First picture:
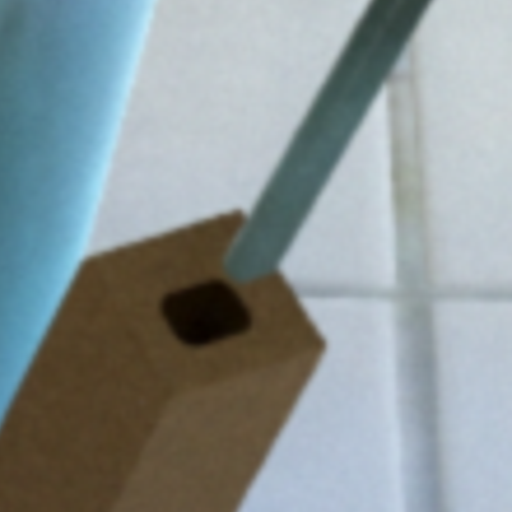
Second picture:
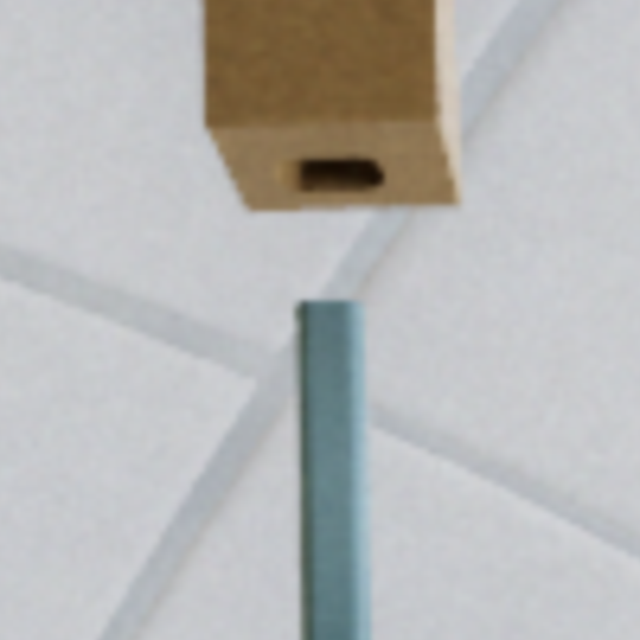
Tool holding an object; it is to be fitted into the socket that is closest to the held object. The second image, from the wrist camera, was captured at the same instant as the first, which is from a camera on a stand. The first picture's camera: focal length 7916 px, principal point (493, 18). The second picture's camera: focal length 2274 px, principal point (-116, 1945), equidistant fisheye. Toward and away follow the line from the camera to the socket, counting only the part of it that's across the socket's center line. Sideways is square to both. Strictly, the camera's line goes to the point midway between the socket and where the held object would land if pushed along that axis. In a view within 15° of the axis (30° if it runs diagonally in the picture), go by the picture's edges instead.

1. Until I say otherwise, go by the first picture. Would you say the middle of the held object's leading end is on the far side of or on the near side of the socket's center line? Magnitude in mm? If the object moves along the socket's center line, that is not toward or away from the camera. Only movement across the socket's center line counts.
near side, 1 mm
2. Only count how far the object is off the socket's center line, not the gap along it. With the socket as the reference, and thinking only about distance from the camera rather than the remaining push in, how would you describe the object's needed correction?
Further from the camera
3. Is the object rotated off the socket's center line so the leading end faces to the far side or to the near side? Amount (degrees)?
far side, 0.2°
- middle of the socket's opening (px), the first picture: (206, 313)
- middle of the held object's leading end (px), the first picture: (250, 264)
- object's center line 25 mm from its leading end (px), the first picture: (359, 72)
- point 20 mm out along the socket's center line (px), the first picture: (285, 161)
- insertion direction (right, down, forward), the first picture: [-0.32, 0.59, 0.74]
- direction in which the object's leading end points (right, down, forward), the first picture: [-0.34, 0.58, 0.74]
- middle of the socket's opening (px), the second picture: (329, 174)
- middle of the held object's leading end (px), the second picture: (329, 307)
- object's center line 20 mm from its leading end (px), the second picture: (335, 586)
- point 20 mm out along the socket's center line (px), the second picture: (333, 442)
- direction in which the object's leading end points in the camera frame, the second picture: [0.00, -0.94, -0.33]
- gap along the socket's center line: 9 mm
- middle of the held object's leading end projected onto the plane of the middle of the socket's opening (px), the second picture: (327, 186)
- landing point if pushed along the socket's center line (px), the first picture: (213, 334)
